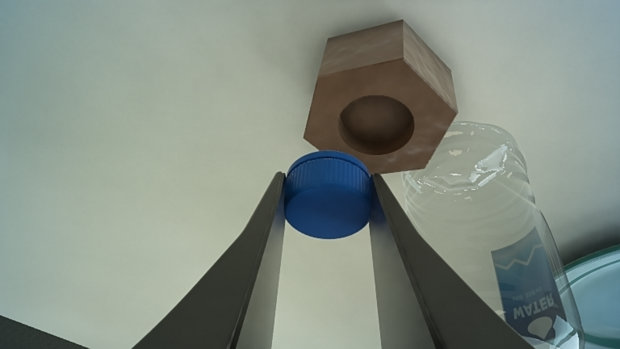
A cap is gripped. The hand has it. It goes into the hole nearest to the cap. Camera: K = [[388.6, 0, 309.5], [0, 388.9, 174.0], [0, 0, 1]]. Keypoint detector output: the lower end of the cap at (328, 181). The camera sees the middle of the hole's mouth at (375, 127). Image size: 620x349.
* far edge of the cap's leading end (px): (326, 208)
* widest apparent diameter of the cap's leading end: 85 px
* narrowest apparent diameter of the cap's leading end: 58 px
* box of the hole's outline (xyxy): [337, 94, 414, 155]
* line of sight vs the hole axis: 39°
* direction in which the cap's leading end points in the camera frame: [0.06, -0.71, 0.70]
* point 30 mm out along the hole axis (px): (371, 179)
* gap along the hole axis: 33.4 mm
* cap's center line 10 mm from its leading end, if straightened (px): (324, 202)
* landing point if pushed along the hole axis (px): (338, 123)
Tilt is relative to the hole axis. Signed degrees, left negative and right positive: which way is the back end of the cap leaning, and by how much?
+6°
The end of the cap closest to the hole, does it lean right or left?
It leans left.
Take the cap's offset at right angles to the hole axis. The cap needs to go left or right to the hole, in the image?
Right
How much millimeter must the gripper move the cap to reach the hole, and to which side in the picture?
15.4 mm to the right
